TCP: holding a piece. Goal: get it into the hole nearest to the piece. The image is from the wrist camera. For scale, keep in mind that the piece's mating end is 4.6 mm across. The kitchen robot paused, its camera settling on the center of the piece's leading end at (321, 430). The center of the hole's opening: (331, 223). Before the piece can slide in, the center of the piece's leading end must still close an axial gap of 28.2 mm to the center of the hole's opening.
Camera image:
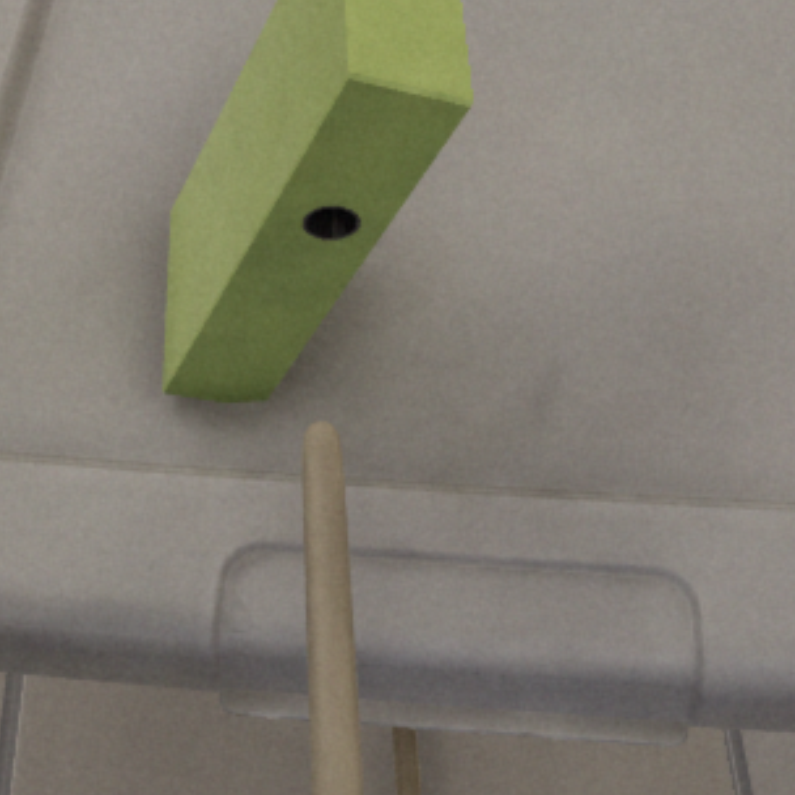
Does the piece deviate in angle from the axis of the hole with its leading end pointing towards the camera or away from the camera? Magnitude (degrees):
Away, 11°
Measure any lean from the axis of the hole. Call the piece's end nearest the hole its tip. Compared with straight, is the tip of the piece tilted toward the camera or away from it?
The tip is tilted 11° away from the camera.
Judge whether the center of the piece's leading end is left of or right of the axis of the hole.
Left
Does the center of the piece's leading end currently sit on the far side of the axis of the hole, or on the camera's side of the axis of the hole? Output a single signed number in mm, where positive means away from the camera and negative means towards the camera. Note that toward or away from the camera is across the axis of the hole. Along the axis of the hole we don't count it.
0
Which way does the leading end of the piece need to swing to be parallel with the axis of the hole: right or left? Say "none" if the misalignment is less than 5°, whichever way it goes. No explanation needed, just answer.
none
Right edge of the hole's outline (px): (356, 222)
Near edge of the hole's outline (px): (331, 208)
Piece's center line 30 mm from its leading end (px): (332, 681)
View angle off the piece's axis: 51°
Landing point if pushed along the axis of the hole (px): (314, 223)
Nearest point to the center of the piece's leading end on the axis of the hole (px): (339, 430)
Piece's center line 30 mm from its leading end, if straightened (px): (329, 709)
